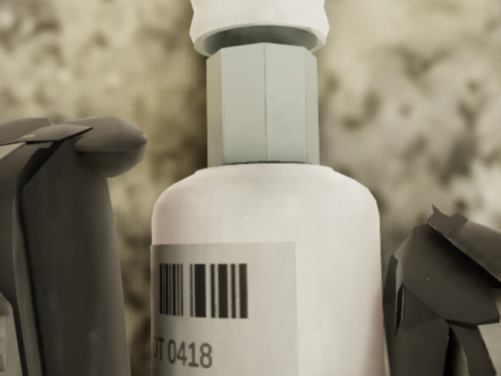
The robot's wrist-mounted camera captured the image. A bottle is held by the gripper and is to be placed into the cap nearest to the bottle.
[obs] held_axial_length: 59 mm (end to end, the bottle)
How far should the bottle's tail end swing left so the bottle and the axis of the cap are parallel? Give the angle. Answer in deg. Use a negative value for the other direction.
-0.7
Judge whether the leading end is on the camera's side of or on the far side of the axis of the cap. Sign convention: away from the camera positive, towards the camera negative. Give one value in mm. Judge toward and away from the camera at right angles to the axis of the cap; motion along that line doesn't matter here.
-1.8
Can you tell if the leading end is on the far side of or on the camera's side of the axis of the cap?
camera's side
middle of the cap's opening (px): [259, 44]
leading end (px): [261, 59]
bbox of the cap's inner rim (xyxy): [201, 24, 319, 60]
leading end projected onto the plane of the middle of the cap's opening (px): [260, 40]
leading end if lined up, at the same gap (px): [260, 62]
